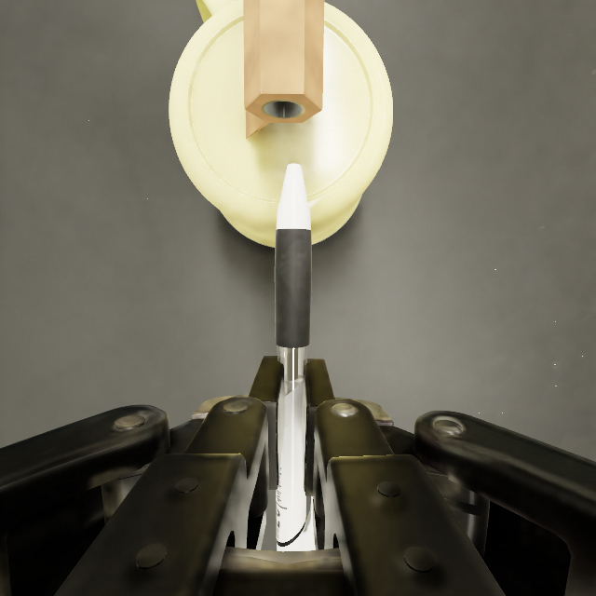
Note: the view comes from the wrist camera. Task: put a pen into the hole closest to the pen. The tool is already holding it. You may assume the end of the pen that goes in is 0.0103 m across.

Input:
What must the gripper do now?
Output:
Shift the pen 3.2 mm to the left and 3.3 mm away from the viewer. Then slide it straight in.

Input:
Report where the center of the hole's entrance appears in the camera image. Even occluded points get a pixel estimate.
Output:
(283, 109)

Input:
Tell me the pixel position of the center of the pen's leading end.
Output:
(294, 165)

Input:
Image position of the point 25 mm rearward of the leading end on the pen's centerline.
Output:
(293, 251)

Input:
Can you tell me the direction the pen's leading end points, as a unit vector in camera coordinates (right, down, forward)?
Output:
[0.01, -0.99, -0.12]

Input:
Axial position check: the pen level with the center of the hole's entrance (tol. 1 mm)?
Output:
No

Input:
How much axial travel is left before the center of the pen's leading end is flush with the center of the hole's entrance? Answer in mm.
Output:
16.6 mm

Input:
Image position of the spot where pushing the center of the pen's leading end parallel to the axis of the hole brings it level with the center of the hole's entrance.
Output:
(294, 105)

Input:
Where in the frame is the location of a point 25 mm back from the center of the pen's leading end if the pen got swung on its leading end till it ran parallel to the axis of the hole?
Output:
(293, 251)
